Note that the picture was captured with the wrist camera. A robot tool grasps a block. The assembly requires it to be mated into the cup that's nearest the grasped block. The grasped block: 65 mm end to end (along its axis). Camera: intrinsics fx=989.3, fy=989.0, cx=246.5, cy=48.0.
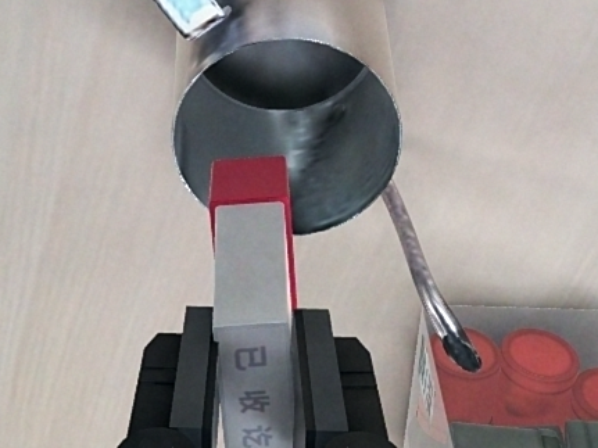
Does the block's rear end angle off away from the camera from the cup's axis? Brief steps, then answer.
If it were straight, the block would be seen about 36° from end-on
It's seen about 28° from end-on
Its rear end leans 36 - 28 = 8° toward the camera, so its leading end points away from the camera
Final answer: No
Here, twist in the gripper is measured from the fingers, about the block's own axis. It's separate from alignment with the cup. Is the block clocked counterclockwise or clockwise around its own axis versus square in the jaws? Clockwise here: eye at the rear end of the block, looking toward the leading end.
Counterclockwise
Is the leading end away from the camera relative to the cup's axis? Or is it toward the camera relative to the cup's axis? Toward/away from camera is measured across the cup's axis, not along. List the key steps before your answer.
Leading end at [254, 229], cup at [286, 141]
Gap along the axis ≈ 34.7 mm
Pushed straight in, it lands at [255, 154]
Its miss has a component of 12.0 px away from the camera
Scale that way ≈ 3.15 px/mm
Offset = 12.0 / 3.15 = 3.8 mm
Final answer: Away
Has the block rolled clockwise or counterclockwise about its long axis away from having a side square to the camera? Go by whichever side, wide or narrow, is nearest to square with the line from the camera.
Counterclockwise
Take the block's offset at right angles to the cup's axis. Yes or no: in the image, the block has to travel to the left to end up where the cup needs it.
No
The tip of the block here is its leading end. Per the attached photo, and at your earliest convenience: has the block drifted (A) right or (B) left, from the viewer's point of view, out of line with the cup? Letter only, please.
B
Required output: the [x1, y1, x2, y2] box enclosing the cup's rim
[174, 40, 400, 234]
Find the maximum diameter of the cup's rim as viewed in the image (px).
226 px
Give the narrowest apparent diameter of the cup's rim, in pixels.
194 px
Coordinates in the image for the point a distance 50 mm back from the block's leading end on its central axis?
[256, 352]
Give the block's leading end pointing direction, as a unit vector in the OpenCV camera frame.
[0.00, -0.31, 0.95]
